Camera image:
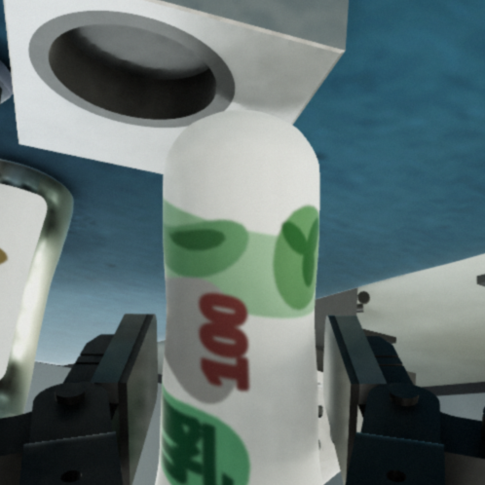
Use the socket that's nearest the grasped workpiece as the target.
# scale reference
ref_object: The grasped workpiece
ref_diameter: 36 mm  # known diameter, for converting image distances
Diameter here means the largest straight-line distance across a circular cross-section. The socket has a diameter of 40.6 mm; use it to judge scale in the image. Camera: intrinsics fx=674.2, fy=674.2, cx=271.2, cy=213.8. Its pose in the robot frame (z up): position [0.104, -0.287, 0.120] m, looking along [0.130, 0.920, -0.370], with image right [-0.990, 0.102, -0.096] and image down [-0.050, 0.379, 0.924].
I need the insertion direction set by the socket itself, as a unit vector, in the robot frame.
[0.00, 0.00, -1.00]
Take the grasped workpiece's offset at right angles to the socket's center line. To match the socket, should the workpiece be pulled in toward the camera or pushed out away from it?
Pushed out
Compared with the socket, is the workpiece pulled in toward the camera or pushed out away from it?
Pulled in
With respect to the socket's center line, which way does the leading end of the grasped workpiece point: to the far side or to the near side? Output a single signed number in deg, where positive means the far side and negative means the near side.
-8
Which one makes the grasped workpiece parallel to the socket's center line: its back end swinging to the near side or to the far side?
Near side
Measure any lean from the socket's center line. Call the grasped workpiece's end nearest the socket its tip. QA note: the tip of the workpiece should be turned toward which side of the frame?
Right
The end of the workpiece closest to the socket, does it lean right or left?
It leans left.
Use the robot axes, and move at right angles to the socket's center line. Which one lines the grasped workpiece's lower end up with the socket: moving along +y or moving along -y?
-y
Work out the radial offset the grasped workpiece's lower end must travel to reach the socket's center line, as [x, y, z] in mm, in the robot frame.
[27.7, -2.5, 0.0]
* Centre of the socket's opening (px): [133, 77]
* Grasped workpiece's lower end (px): [242, 123]
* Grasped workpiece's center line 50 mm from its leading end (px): [240, 338]
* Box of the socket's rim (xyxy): [48, 24, 216, 119]
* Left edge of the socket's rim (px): [48, 61]
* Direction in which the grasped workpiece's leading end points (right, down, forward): [0.00, -0.98, 0.21]
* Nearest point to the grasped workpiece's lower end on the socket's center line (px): [126, 114]
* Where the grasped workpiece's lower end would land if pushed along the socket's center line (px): [247, 85]
